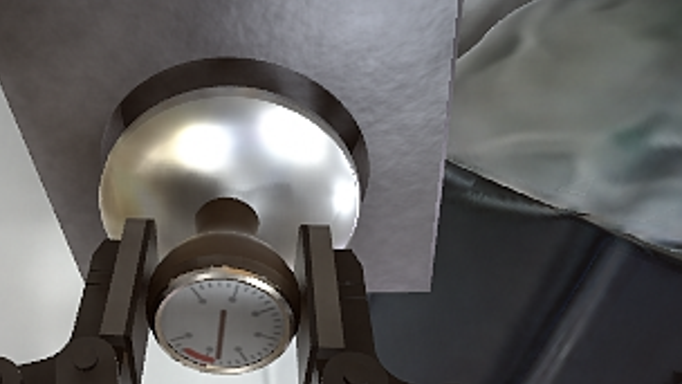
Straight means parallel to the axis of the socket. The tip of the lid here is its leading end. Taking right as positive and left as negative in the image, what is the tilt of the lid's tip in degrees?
-3°
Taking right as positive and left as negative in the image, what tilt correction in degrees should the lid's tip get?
3°
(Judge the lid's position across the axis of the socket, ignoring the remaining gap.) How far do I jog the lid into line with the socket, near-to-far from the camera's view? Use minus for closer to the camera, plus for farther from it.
-4 mm
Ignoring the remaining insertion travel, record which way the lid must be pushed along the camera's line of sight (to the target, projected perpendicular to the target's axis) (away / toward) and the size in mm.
Toward, 4 mm
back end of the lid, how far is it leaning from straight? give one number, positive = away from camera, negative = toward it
-8°
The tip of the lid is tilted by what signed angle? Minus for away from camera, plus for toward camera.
-8°
